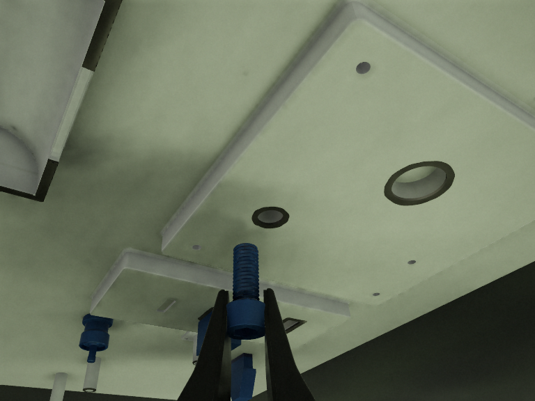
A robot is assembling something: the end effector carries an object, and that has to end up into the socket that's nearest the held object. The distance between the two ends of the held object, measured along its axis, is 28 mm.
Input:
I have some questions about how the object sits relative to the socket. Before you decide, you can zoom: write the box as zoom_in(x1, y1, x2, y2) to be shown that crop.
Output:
zoom_in(170, 170, 330, 330)
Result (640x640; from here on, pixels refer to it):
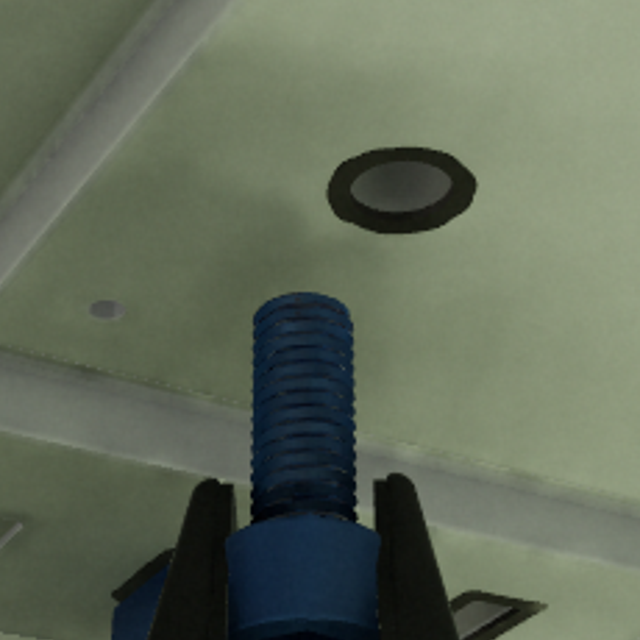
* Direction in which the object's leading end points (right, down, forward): [-0.03, -0.80, 0.59]
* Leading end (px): (303, 318)
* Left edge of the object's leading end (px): (252, 319)
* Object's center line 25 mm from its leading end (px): (304, 609)
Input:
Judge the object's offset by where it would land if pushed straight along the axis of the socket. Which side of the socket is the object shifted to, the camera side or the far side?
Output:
The far side, 3.4 mm.
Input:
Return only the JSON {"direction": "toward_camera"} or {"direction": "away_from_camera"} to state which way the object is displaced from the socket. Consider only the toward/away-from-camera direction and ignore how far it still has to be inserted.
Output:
{"direction": "away_from_camera"}
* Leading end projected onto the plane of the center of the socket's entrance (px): (299, 220)
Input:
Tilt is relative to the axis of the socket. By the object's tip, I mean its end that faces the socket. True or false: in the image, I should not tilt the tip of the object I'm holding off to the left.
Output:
False
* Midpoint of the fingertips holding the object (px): (313, 524)
